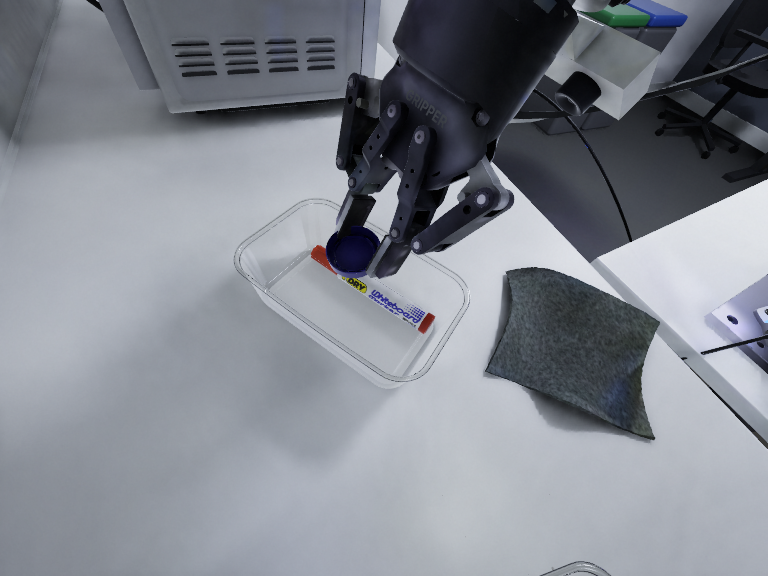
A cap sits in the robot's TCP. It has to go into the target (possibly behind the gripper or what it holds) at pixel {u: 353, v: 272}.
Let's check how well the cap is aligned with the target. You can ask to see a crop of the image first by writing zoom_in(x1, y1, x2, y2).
zoom_in(170, 120, 540, 490)
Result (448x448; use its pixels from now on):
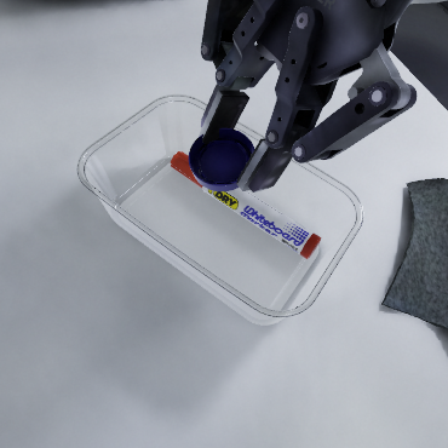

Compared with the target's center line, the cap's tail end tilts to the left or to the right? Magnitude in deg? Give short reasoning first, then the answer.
Lower end at [223, 163]
10 mm back along its center line: [221, 155]
If it were straight, that would be at [224, 152]
The difference has a component of 2.2 px to the left
At about 1.63 px/mm, that's 2.2 / 1.63 = 1.3 mm
Its tail end leans asin(1.3 / 10) = 7° that way, so its lower end points to the right
Answer: Left, 7 degrees

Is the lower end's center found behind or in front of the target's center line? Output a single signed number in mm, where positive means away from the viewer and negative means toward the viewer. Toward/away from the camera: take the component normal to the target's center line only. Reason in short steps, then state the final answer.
Lower end at [223, 163], target at [221, 184]
Gap along the axis ≈ 13.5 mm
Pushed straight in, it lands at [222, 176]
Its miss has a component of 8.0 px away from the viewer
Scale that way ≈ 1.18 px/mm
Offset = 8.0 / 1.18 = 6.8 mm
Answer: +6.8

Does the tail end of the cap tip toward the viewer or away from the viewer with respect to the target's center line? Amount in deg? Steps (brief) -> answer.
Lower end at [223, 163]
10 mm back along its center line: [221, 155]
If it were straight, that would be at [224, 152]
The difference has a component of 2.1 px toward the viewer
At about 1.21 px/mm, that's 2.1 / 1.21 = 1.7 mm
Its tail end leans asin(1.7 / 10) = 10° that way, so its lower end points away from the viewer
Answer: Toward, 10 degrees
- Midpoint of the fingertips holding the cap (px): [229, 163]
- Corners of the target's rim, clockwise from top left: [63, 166], [176, 87], [372, 201], [289, 328]
